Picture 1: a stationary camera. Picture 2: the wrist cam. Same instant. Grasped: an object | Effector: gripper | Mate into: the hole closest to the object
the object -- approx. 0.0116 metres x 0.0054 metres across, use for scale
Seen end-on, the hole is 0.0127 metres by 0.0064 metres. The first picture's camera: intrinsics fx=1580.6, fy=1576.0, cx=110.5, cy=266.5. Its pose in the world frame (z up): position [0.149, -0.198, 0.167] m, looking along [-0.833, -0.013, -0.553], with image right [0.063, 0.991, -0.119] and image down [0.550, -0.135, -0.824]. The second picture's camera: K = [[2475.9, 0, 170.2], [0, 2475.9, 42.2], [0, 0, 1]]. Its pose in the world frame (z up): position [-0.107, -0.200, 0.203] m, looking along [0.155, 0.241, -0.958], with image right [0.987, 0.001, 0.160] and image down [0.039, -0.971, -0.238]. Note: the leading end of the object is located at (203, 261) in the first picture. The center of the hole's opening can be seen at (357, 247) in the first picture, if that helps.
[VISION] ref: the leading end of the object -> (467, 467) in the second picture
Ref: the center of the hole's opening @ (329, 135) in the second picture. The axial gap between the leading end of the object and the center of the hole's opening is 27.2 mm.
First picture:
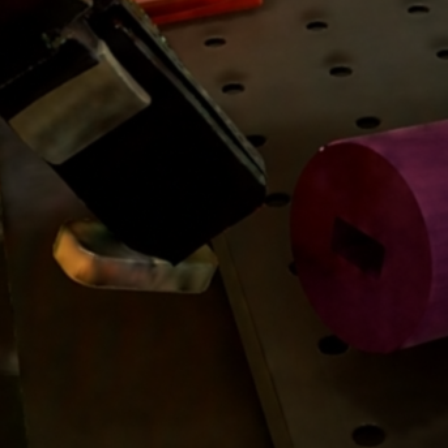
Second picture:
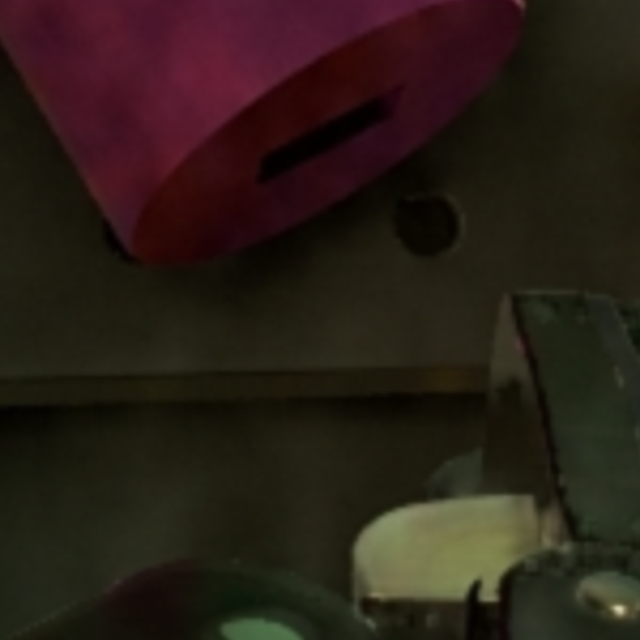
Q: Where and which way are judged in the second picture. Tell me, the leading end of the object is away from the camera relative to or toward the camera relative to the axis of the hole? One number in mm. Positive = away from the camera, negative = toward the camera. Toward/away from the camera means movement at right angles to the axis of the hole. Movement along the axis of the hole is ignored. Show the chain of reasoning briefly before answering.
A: The second picture: leading end at (467, 467), hole at (329, 135)
The first picture: leading end at (203, 261), hole at (357, 247)
Let g be the gap along the axis, d the offset away from the second picture's camera, and s the offset to the right in the second picture
s ≈ -4.7 mm
In the second picture it looks 25.4 mm out along the axis: 0.96 g + 0.29 d = 25.4
In the first picture it looks -3.5 mm across the axis (down is positive): 0.96 d + 0.28 s = -3.5
Solving: g = 27.1 mm, d = -2.3 mm
Answer: -2.3
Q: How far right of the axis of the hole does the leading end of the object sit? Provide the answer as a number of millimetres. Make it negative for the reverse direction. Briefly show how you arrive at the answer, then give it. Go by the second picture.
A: Leading end at (467, 467), hole at (329, 135)
Gap along the axis ≈ 27.2 mm
Pushed straight in, it lands at (272, 161)
Its miss has a component of 62.3 px left
Scale that way ≈ 13.15 px/mm
Offset = 62.3 / 13.15 = 4.7 mm
Answer: -4.7
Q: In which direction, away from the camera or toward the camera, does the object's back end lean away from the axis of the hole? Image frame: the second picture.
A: Toward
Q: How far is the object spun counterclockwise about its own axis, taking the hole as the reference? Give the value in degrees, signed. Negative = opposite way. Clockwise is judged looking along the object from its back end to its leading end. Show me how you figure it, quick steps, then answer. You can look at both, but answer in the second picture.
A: Across its leading end, its midline runs from (407, 491) to (525, 444)
Matched to the hole, that would run from (406, 496) to (526, 439)
So it's rolled about 8° clockwise
Answer: -8
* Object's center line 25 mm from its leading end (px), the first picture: (68, 251)
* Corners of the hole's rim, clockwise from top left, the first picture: (335, 214), (385, 246), (379, 282), (329, 249)
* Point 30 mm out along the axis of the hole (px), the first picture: (207, 283)
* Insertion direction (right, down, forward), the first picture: [0.84, -0.19, 0.50]
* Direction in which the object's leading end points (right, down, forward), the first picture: [0.83, 0.06, 0.55]
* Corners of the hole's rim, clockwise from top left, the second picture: (262, 155), (405, 81), (393, 115), (254, 188)
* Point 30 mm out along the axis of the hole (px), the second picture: (546, 469)
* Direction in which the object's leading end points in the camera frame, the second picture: [-0.44, -0.70, 0.57]
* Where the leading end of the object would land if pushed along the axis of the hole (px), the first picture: (337, 230)
